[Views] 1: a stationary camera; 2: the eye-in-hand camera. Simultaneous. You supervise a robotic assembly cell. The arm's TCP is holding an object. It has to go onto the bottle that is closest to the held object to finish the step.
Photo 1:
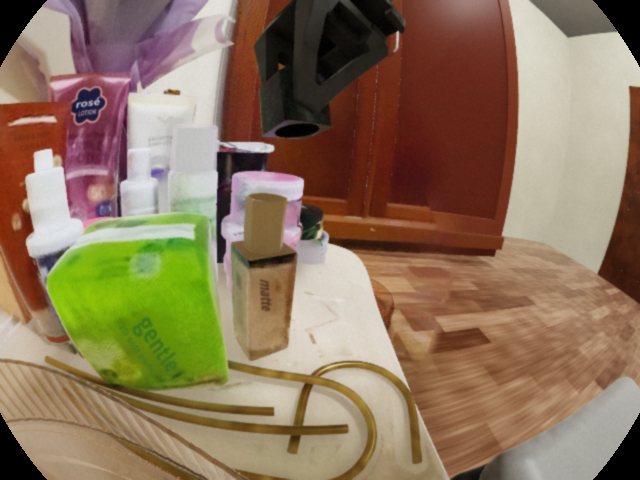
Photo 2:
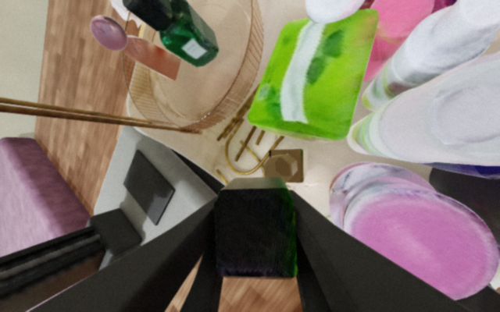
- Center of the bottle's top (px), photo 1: [266, 197]
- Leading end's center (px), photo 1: [297, 131]
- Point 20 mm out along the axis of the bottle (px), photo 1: [269, 161]
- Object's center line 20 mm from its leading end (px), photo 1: [293, 99]
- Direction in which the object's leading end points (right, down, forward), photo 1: [0.11, 0.99, 0.13]
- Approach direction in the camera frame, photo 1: [-0.14, 0.93, 0.35]
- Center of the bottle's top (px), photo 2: [277, 170]
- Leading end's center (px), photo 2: [258, 205]
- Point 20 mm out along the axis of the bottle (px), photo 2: [269, 174]
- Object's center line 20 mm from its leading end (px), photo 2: [256, 221]
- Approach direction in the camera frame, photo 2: [0.41, -0.06, 0.91]
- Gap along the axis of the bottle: 38.3 mm
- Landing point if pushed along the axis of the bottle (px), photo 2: [276, 188]
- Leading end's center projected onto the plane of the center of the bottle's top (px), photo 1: [289, 196]

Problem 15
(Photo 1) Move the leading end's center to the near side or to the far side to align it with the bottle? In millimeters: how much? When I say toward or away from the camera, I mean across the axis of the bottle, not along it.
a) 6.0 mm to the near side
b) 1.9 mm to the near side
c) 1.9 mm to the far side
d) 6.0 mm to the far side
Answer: a

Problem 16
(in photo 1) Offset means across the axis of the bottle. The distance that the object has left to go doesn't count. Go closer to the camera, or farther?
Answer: Closer.

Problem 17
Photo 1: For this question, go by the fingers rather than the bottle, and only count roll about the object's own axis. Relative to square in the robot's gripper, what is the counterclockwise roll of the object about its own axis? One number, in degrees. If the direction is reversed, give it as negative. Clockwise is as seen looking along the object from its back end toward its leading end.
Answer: -1

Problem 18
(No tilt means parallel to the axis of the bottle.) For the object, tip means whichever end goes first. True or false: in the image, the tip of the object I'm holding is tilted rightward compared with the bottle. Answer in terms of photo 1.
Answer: True

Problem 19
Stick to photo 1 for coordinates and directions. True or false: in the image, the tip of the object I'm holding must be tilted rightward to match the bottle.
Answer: False

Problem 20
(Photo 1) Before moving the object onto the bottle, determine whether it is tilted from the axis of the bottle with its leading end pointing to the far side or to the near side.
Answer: Near side

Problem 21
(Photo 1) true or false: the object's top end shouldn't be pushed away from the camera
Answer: true

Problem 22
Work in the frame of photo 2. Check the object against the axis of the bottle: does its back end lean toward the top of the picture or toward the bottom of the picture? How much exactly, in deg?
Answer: 3 degrees up

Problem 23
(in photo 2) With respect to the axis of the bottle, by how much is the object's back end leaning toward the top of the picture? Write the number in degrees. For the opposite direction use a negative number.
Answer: 3

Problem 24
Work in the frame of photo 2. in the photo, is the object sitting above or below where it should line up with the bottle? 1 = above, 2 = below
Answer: 2

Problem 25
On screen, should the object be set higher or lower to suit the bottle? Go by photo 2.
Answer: higher
